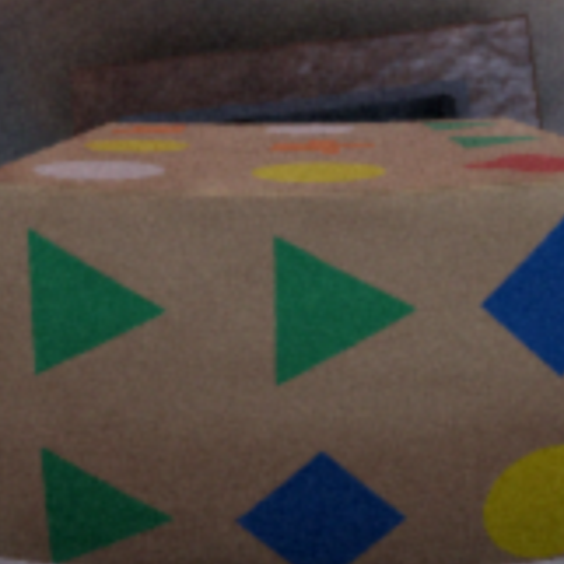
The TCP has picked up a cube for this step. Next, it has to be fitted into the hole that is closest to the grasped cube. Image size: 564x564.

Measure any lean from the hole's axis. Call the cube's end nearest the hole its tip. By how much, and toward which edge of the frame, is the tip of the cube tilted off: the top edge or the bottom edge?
2.1° toward the top edge
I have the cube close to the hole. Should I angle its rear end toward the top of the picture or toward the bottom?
Top
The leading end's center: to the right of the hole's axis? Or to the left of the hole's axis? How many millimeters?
right, 1 mm
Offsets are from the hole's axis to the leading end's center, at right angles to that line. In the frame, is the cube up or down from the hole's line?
It's up from the line in the frame.
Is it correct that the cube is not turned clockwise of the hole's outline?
No
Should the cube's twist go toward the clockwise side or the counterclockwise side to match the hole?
counterclockwise
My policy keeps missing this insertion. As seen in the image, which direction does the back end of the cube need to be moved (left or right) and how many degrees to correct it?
Left, 2.4 degrees
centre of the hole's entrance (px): (309,272)
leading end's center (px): (308,317)
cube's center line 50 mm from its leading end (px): (319,496)
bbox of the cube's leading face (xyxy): [106, 116, 507, 480]
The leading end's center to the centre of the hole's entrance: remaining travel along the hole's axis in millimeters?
Hard to tell from nearly end-on: about 25 to 41 mm. A look from the side would settle it.
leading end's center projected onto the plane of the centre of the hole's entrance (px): (313,266)
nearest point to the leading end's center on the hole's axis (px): (304,324)
